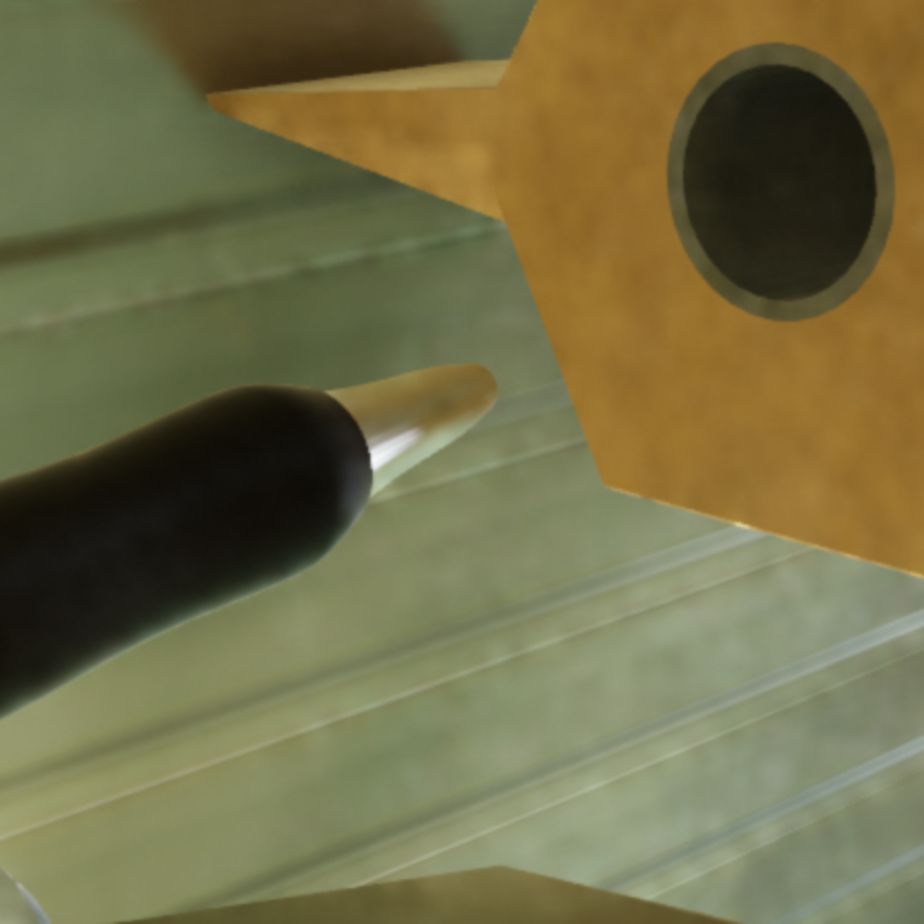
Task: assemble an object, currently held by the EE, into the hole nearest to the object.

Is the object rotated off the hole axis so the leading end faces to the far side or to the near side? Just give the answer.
Far side
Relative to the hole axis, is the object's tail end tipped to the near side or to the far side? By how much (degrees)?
7° to the near side
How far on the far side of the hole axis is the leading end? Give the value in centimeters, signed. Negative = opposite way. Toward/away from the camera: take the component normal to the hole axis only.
1.11
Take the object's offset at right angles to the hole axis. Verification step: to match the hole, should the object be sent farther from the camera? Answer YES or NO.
NO
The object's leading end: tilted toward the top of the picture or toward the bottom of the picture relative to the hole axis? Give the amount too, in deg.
6° up
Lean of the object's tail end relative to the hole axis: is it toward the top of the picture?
No
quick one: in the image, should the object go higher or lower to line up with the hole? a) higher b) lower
a
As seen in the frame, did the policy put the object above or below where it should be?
Below
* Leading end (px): [480, 386]
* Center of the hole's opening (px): [776, 183]
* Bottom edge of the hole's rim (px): [800, 299]
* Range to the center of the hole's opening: 15.4 cm
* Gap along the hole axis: 1.68 cm
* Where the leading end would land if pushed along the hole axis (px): [664, 342]
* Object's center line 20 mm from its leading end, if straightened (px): [225, 448]
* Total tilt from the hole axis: 9°
